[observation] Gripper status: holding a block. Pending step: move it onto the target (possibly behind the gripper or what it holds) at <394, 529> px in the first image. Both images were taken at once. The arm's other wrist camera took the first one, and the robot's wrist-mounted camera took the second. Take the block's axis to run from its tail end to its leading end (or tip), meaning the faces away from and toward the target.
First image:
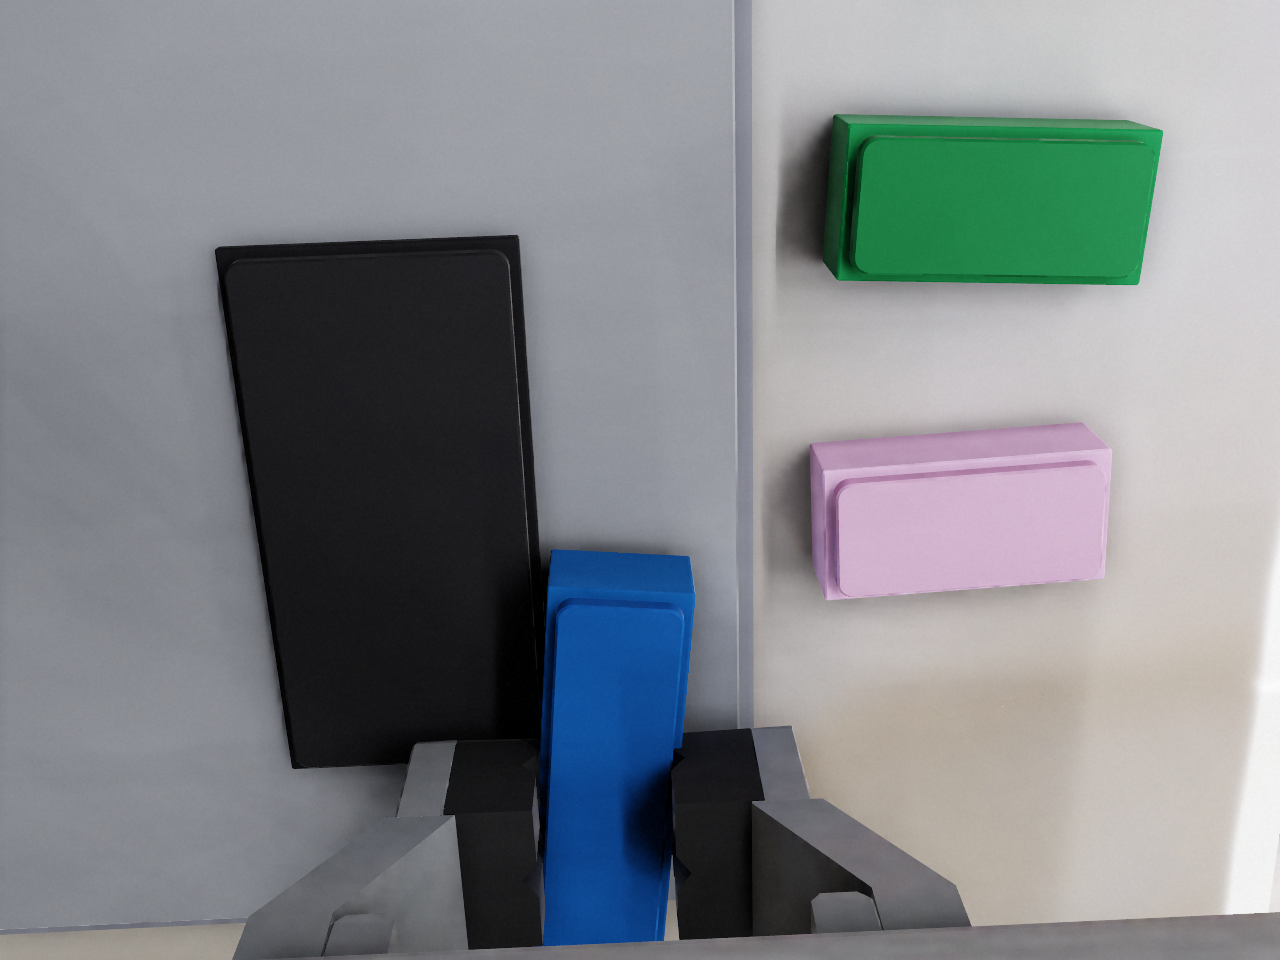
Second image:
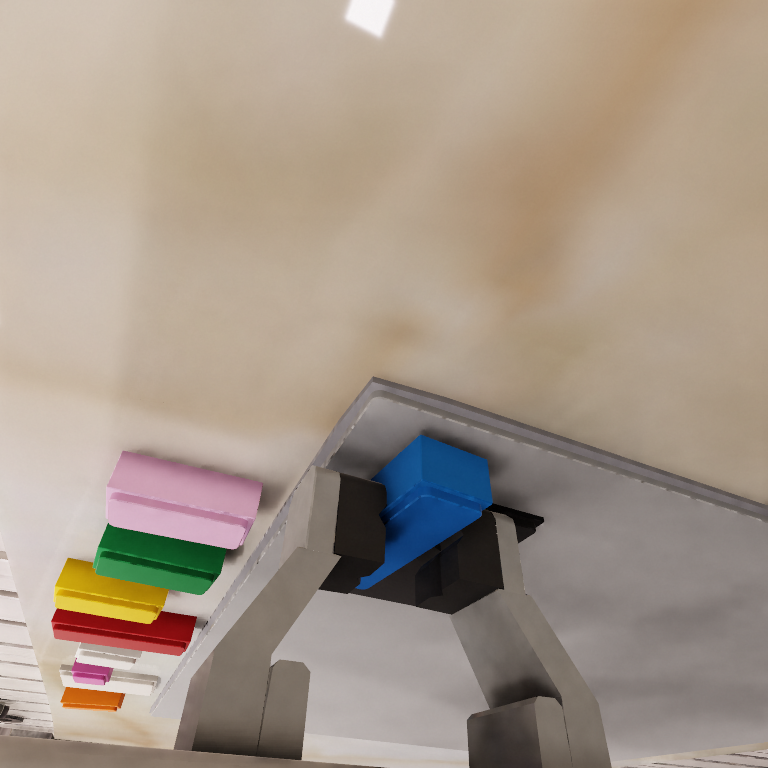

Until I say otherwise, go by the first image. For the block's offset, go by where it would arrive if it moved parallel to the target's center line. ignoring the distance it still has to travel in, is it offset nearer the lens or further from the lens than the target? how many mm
further from the lens, 23.1 mm
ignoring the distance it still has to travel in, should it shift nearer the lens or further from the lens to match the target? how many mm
nearer the lens, 23.1 mm
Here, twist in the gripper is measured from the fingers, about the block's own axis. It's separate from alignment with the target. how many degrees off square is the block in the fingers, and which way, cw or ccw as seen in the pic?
6° cw
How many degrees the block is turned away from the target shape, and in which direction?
6° clockwise
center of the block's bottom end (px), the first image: (608, 734)
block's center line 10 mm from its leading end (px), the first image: (608, 782)
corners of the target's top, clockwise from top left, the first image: (218, 260), (509, 249), (544, 759), (294, 771)
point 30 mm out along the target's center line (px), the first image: (348, 659)
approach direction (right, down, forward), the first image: [-0.03, -0.36, 0.93]
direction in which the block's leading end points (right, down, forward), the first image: [-0.02, -0.37, 0.93]
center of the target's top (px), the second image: (423, 564)
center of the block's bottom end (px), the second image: (390, 500)
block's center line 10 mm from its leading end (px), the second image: (389, 543)
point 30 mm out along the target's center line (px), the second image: (425, 689)
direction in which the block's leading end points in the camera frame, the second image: [0.02, -0.75, 0.67]
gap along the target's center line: 0.3 mm
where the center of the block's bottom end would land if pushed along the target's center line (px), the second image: (390, 499)
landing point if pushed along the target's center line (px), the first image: (608, 733)
